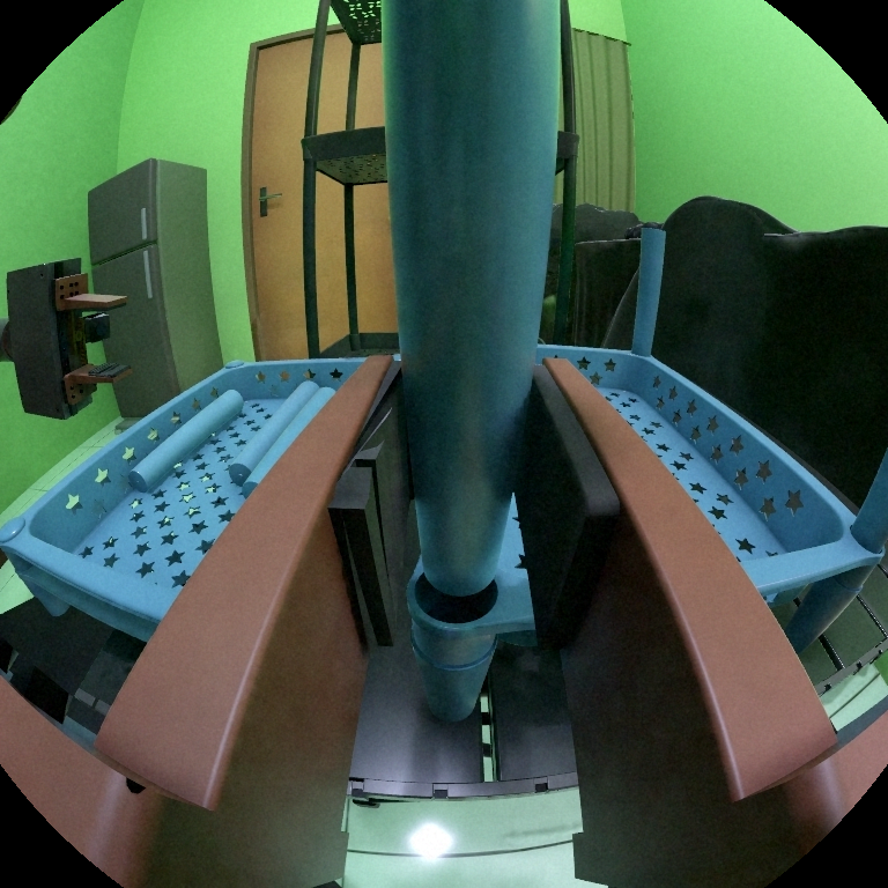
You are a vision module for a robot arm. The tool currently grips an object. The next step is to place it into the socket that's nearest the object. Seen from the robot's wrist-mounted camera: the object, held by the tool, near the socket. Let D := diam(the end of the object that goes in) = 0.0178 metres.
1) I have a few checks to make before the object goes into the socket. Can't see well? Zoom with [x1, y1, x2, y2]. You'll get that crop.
[230, 290, 640, 700]
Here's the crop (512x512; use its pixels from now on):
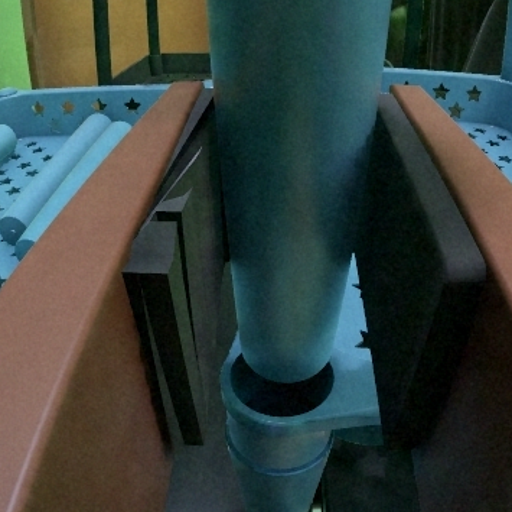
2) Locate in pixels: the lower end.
(286, 345)
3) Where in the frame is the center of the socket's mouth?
(282, 374)
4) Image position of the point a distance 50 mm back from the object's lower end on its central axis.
(295, 110)
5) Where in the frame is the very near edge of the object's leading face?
(285, 385)
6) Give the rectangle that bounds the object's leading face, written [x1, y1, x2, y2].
[240, 309, 332, 385]
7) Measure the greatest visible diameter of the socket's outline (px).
103 px
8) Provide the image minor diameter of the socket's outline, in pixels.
77 px
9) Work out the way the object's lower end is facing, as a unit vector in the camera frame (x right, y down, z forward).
[0.01, 0.78, 0.62]
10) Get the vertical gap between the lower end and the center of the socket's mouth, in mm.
2.7 mm
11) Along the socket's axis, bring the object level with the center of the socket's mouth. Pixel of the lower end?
(286, 355)
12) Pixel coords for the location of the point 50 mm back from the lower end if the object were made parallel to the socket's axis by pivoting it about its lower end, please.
(294, 83)
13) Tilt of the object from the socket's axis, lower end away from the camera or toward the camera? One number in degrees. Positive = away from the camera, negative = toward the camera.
11
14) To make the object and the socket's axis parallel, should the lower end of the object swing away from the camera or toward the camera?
Toward
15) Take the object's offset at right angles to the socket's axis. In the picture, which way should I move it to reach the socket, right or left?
left
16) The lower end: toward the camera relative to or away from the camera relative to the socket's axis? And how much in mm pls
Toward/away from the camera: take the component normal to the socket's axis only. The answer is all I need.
Away, 5.1 mm
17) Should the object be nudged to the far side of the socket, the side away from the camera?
No
